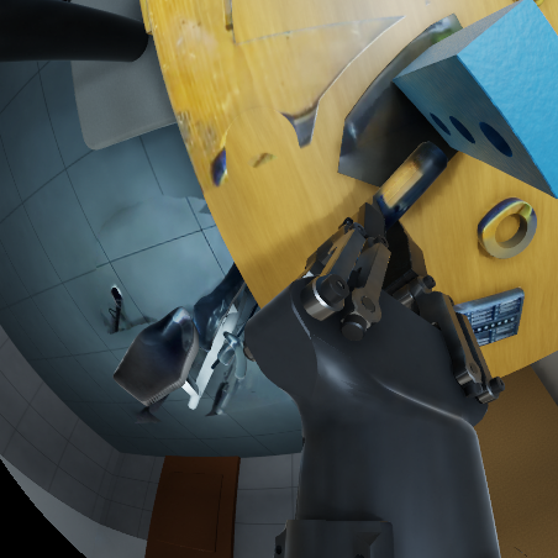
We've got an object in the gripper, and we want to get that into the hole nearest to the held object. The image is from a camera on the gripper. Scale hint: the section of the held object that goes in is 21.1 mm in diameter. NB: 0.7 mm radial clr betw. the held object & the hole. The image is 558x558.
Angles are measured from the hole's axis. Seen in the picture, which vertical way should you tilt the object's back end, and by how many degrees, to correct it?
Up, 4°
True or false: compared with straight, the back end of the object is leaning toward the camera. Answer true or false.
true
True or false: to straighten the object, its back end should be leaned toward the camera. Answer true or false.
false
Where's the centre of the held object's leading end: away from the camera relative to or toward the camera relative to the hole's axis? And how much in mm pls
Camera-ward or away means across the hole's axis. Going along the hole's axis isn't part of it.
Unclear from this view: somewhere between 6.0 mm toward and 9.0 mm away. A closer look or another angle would help.
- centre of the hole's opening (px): [462, 130]
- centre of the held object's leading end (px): [438, 150]
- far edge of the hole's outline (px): [459, 132]
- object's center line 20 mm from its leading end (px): [415, 175]
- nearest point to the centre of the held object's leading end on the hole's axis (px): [439, 151]
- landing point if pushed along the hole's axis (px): [461, 128]
